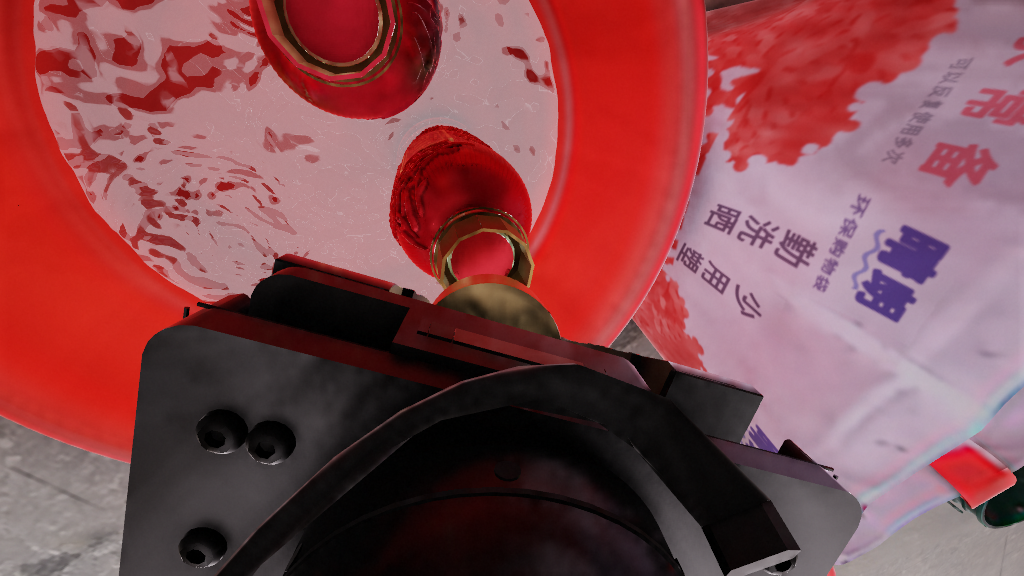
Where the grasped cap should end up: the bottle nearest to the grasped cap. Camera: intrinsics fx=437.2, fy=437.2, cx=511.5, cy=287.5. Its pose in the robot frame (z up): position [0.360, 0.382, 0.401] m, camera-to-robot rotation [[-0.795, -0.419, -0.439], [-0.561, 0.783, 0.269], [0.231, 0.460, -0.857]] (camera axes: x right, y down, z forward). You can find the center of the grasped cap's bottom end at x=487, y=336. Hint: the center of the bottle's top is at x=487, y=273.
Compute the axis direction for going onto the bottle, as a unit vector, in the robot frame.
[0.00, 0.00, -1.00]
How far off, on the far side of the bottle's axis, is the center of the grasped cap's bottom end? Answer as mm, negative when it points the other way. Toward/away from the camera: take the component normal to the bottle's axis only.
6.1
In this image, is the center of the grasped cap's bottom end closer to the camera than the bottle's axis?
No
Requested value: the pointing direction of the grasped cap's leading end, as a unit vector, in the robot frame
[-0.29, 0.16, -0.94]
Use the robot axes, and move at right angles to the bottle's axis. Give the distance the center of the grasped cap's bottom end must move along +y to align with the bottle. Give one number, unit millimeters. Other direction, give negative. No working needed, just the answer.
-10.9
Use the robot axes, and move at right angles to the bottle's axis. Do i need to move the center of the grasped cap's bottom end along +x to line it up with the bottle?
No
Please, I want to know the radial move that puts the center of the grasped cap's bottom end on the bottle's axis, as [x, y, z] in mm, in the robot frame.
[-0.8, -10.9, 0.0]
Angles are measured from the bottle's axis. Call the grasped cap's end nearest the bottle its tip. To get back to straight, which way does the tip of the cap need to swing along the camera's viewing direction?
Toward the camera
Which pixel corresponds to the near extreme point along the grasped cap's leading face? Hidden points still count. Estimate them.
x=466, y=276
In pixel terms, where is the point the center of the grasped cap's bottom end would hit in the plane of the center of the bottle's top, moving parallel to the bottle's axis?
x=473, y=292
